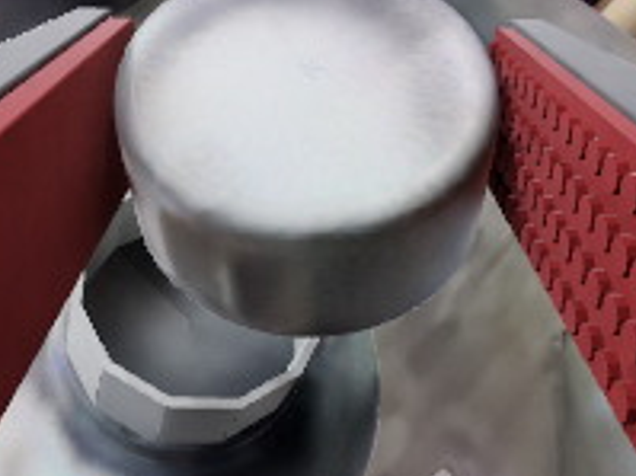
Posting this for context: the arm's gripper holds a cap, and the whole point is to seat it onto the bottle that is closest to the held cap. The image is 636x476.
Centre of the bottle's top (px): (206, 280)
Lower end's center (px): (309, 179)
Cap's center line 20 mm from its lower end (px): (312, 82)
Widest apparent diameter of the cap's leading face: 345 px
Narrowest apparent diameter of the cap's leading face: 281 px
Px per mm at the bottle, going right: 6.2
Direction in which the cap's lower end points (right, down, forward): [-0.03, 0.65, 0.76]
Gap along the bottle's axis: 28 mm
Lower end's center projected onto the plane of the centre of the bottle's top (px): (263, 273)
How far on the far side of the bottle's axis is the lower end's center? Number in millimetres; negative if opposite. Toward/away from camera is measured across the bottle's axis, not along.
5
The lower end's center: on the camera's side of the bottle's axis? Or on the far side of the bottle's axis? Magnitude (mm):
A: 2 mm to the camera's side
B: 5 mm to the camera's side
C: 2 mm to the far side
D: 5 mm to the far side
D
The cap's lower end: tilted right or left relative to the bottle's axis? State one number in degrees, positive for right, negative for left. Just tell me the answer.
14
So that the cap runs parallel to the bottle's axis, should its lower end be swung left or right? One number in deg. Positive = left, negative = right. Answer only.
14
